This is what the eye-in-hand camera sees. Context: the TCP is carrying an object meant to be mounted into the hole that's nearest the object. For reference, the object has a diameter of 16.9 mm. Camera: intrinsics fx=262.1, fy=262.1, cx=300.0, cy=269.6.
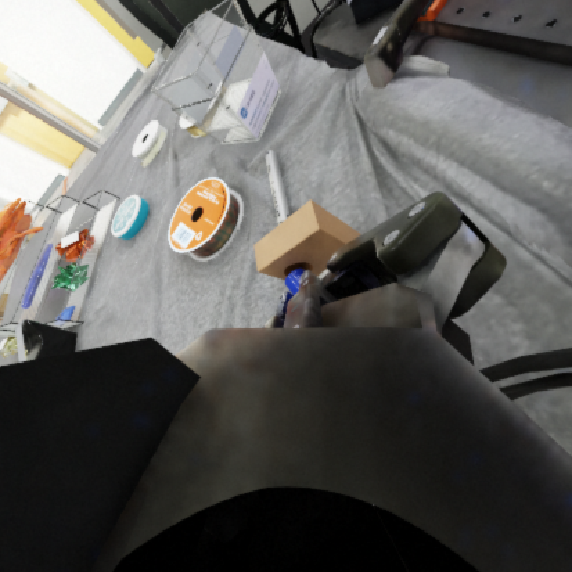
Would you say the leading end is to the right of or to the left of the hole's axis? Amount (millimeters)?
left, 3.6 mm
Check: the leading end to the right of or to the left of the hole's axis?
left
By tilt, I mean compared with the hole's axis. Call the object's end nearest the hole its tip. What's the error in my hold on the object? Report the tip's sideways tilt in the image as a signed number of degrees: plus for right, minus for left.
-24°
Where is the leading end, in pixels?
(294, 277)
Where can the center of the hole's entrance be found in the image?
(298, 270)
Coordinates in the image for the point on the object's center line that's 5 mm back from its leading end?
(298, 282)
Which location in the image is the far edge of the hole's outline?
(299, 276)
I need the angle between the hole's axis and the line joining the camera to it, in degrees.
61 degrees
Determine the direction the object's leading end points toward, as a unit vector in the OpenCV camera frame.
[-0.56, -0.66, 0.50]
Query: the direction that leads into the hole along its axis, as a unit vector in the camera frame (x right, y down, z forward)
[-0.19, -0.86, 0.48]
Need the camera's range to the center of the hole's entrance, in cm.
18.5 cm
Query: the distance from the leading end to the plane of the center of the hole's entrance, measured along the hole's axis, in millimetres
5.5 mm
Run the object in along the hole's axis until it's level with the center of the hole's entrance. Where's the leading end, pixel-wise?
(293, 270)
